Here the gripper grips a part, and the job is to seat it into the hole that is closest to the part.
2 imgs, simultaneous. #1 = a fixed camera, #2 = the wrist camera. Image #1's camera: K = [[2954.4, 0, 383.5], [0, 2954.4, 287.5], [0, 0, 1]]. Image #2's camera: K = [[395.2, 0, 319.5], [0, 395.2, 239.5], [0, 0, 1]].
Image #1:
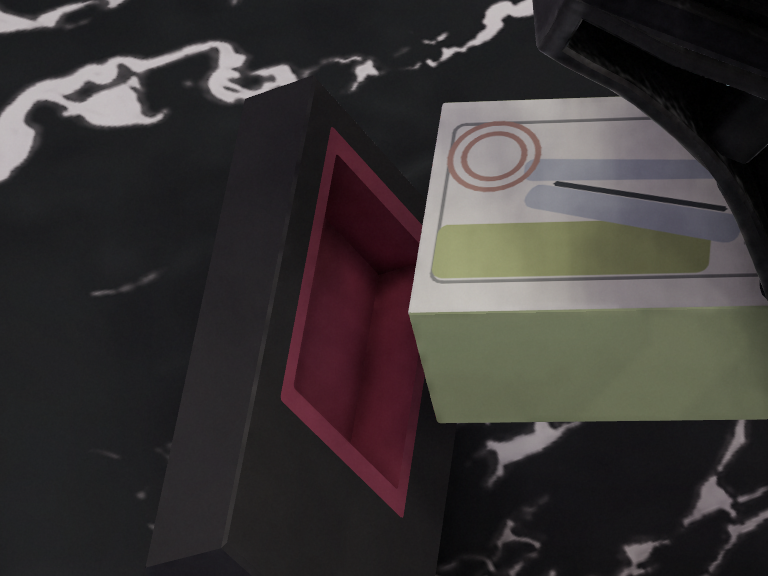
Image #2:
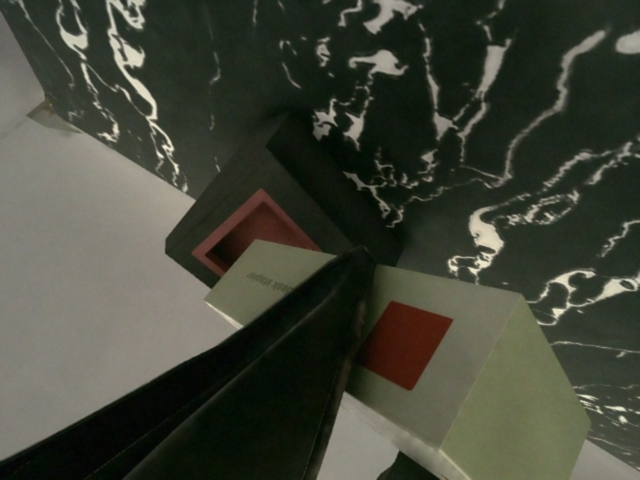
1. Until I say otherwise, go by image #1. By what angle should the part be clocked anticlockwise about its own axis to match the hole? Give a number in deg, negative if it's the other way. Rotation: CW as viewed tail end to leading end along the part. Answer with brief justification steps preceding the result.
Across its leading end, its midline runs from (422, 369) to (455, 159)
Matched to the hole, that would run from (423, 374) to (454, 154)
So it's rolled about 3° clockwise
So: 3

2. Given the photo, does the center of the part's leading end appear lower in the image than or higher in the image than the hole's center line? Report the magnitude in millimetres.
higher, 6.7 mm

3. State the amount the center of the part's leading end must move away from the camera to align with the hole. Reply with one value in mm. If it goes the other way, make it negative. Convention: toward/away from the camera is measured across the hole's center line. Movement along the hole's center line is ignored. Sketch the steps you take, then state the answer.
Image #1: leading end at (439, 261), hole at (366, 319)
Image #2: leading end at (271, 307), hole at (275, 266)
Let g be the gap along the axis, d the offset away from image #1's camera, and s the offset downward in image #1
s ≈ -6.7 mm
In image #1 it looks 16.2 mm out along the axis: 0.86 g + 0.5 d = 16.2
In image #2 it looks 14.7 mm out along the axis: 0.5 g - 0.77 d + 0.41 s = 14.7
Solving: g = 23.2 mm, d = -7.6 mm
So: 7.6

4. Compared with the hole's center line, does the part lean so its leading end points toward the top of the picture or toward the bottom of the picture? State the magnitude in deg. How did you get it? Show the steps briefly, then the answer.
Leading end at (439, 261)
50 mm back along its center line: (704, 255)
If it were straight, that would be at (673, 190)
The difference has a component of 70.9 px toward the bottom of the picture
At about 5.49 px/mm, that's 70.9 / 5.49 = 12.9 mm
Its tail end leans asin(12.9 / 50) = 15° that way, so its leading end points toward the top of the picture
So: up, 15°

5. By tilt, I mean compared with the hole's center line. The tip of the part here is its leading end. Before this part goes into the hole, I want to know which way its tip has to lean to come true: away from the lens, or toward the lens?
Away from the lens
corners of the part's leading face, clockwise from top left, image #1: (441, 101), (468, 215), (436, 424), (407, 312)
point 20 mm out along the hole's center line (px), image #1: (453, 294)
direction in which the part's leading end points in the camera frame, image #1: [-0.98, 0.02, 0.22]
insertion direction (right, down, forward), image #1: [-0.83, 0.25, 0.50]
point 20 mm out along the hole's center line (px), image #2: (286, 286)
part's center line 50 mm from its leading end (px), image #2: (344, 342)
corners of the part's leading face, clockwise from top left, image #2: (255, 238), (328, 313), (286, 370), (202, 299)
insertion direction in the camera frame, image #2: [-0.33, -0.38, 0.86]
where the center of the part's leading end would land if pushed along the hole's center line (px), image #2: (261, 281)
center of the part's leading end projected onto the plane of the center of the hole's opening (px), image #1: (337, 292)

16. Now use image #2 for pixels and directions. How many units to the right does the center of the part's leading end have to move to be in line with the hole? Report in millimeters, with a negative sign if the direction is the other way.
9.4

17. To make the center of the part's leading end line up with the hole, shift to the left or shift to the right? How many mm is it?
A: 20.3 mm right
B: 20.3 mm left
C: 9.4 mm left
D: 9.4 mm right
D
